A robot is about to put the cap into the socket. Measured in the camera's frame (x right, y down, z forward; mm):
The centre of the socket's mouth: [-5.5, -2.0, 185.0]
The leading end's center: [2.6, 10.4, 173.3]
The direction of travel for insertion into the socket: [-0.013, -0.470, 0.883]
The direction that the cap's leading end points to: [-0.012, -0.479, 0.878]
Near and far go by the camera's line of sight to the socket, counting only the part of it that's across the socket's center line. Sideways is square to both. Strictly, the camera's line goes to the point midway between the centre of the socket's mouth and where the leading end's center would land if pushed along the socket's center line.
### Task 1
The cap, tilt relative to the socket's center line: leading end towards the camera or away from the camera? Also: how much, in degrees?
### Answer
Towards, 1°

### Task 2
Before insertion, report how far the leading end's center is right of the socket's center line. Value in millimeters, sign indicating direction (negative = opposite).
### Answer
7.8

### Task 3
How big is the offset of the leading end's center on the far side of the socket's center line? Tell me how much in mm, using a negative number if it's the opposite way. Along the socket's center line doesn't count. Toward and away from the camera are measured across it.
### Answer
5.5
